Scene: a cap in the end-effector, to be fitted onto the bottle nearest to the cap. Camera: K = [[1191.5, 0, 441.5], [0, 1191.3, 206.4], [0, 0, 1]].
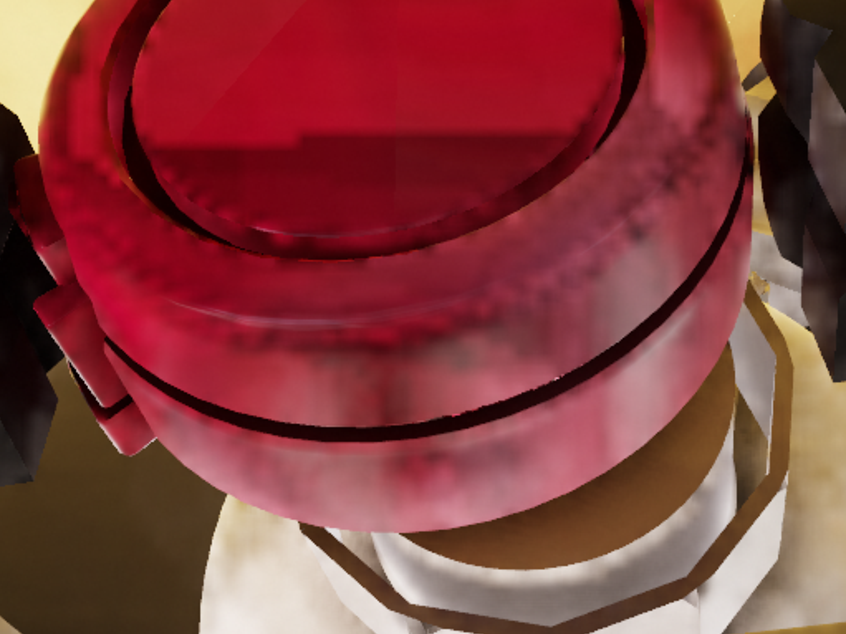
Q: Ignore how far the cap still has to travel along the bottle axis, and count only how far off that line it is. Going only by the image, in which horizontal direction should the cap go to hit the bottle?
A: Rightward
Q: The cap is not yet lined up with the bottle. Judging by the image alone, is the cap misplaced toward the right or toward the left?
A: Toward the left
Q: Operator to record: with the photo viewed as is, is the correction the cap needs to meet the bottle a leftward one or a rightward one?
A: Rightward
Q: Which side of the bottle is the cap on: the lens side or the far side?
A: the far side
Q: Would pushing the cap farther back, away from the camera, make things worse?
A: Yes
